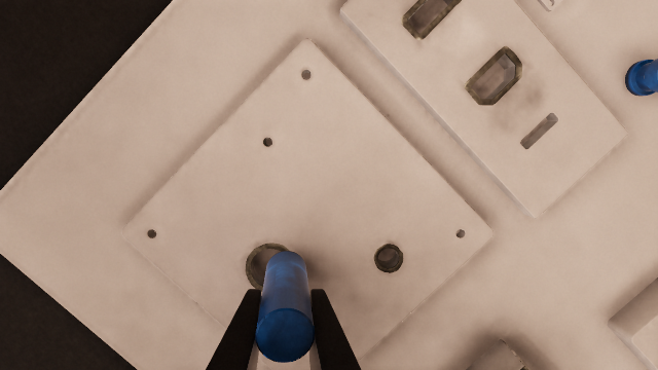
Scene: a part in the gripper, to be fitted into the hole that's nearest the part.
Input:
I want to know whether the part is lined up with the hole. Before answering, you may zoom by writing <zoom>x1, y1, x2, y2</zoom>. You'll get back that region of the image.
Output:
<zoom>220, 200, 360, 340</zoom>
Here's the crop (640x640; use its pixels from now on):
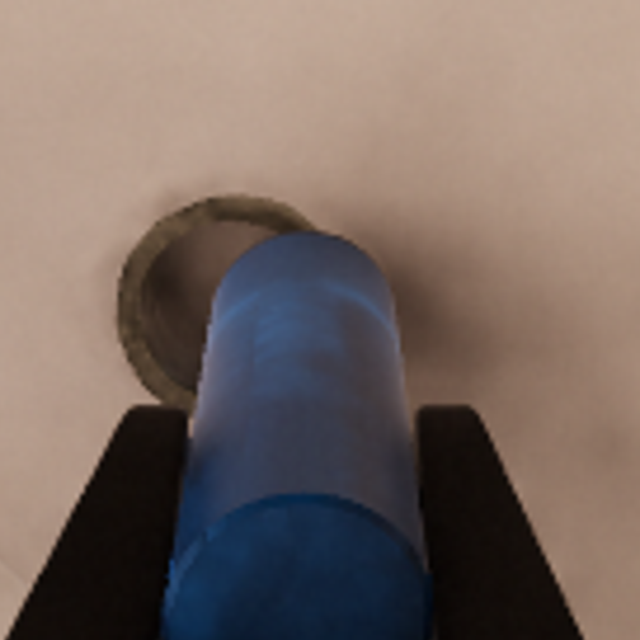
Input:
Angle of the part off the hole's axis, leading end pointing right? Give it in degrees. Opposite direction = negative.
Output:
-5.3
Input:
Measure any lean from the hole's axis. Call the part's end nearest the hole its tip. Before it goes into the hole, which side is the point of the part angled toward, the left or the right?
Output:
It's angled toward the left.
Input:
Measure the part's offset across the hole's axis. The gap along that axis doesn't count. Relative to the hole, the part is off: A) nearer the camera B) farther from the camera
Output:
A
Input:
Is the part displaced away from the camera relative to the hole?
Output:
No
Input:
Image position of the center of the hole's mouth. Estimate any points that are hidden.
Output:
(231, 312)
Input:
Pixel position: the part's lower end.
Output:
(303, 316)
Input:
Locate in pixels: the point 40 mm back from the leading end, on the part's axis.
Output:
(300, 547)
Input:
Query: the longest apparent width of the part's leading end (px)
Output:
183 px
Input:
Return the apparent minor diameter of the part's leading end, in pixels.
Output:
172 px
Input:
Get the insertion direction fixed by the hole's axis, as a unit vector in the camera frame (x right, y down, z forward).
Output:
[-0.02, -0.14, 0.99]
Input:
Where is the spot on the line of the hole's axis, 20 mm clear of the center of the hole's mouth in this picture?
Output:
(195, 404)
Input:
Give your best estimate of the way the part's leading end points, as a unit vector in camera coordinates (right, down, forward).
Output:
[-0.11, -0.14, 0.98]
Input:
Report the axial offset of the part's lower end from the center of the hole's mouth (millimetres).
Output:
5.4 mm
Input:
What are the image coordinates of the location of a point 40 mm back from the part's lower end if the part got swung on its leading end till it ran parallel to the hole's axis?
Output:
(240, 545)
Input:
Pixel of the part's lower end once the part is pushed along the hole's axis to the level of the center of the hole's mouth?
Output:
(309, 294)
